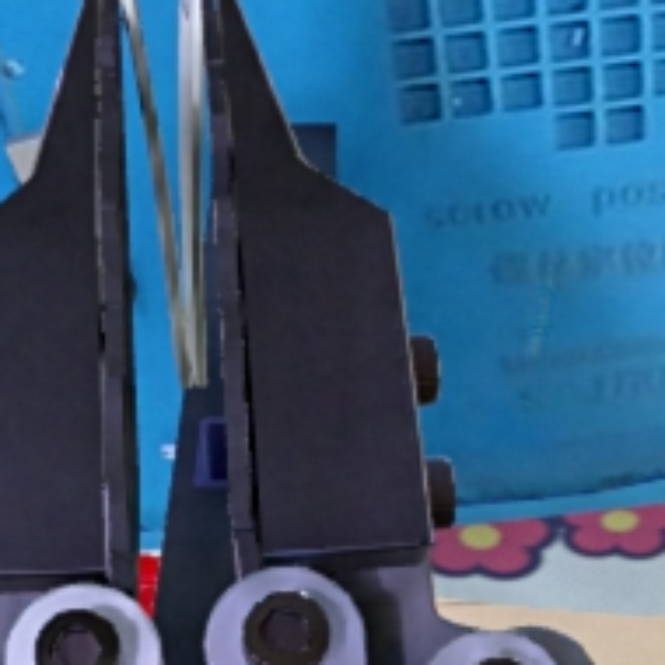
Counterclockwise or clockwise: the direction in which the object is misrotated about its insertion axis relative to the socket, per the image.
counterclockwise
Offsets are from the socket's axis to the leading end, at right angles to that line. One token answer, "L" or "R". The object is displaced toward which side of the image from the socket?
L
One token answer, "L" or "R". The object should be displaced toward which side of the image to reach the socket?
R
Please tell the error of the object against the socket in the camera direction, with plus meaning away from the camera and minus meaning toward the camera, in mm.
+1.5 mm
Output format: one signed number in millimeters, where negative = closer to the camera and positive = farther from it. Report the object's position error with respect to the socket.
1.5
